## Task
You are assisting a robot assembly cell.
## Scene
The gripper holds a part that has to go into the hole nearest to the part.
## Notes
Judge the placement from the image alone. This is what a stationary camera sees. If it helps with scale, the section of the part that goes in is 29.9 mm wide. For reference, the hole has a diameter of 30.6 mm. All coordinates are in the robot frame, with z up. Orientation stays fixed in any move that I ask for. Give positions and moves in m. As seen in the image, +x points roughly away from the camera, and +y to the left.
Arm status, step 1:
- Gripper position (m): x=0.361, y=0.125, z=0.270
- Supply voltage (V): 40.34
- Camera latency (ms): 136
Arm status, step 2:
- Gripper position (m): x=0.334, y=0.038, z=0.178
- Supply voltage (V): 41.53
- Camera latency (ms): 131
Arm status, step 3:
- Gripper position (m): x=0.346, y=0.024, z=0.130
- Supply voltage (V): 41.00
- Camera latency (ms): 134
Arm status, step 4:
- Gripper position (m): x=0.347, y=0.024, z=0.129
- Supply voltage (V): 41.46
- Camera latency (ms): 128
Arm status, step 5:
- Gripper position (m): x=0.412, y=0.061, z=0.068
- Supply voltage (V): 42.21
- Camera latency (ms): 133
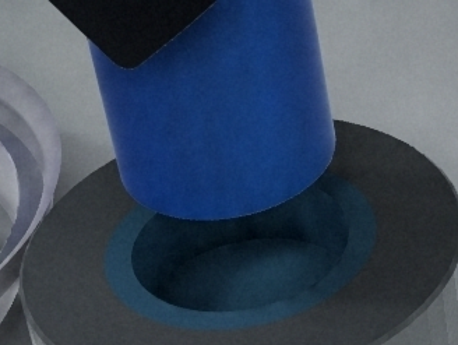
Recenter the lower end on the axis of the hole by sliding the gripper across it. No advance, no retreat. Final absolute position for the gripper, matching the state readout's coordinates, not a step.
x=0.409, y=0.061, z=0.068
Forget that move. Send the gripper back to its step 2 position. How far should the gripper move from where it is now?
x=-0.078, y=-0.023, z=0.110
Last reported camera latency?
133 ms
